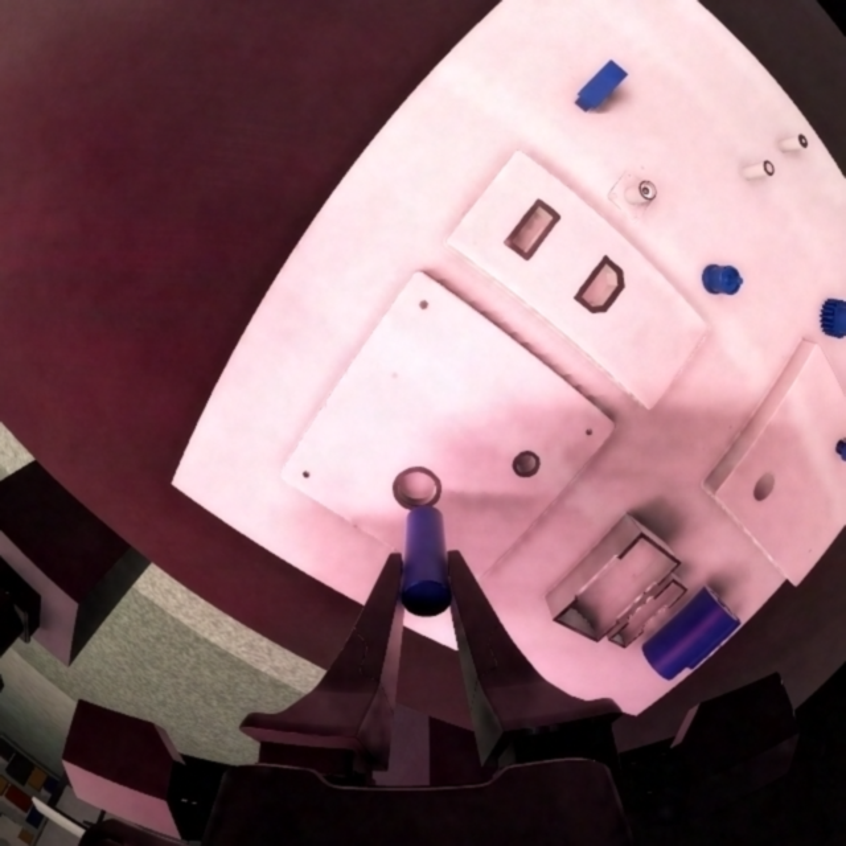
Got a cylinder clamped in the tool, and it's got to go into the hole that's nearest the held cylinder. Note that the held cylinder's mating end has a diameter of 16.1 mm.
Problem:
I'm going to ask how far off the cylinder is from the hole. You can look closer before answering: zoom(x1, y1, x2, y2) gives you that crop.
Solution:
zoom(310, 460, 510, 660)
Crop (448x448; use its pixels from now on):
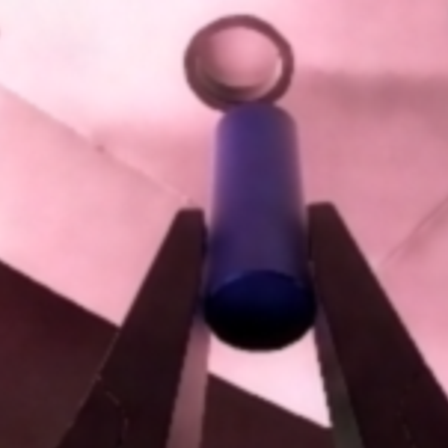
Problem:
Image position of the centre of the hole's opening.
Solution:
(238, 66)
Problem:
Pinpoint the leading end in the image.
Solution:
(256, 137)
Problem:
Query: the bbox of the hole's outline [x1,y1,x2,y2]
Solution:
[196, 27, 281, 104]
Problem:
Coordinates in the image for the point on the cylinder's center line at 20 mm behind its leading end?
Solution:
(257, 198)
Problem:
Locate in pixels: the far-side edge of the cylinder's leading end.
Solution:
(256, 174)
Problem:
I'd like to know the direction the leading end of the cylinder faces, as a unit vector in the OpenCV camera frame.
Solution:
[0.00, -0.30, 0.95]
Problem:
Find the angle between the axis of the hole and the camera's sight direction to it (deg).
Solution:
27
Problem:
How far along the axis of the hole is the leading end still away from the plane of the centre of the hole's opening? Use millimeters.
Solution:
16.8 mm
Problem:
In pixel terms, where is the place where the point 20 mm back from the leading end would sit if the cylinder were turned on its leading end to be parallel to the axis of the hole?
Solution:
(257, 199)
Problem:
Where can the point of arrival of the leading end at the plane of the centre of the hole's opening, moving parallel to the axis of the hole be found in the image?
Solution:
(256, 94)
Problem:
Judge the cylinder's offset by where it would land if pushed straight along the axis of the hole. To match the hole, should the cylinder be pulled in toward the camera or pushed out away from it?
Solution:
Pulled in
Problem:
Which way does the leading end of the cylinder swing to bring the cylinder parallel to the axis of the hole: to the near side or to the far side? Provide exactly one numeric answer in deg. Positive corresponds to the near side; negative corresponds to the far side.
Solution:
+1
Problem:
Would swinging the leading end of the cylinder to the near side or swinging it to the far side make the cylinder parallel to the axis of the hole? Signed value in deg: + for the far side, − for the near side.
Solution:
-1
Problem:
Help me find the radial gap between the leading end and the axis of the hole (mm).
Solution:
7.1
